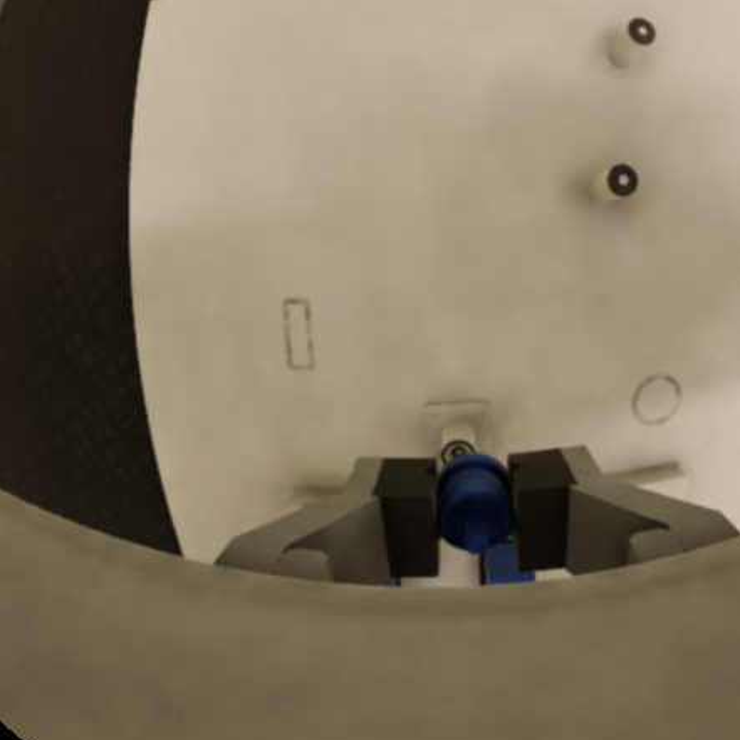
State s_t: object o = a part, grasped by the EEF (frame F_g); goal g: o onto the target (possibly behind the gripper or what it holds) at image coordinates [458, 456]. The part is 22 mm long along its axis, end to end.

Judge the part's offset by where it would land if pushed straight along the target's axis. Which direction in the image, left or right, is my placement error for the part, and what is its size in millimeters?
Right, 3.0 mm

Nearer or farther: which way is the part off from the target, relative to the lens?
Nearer
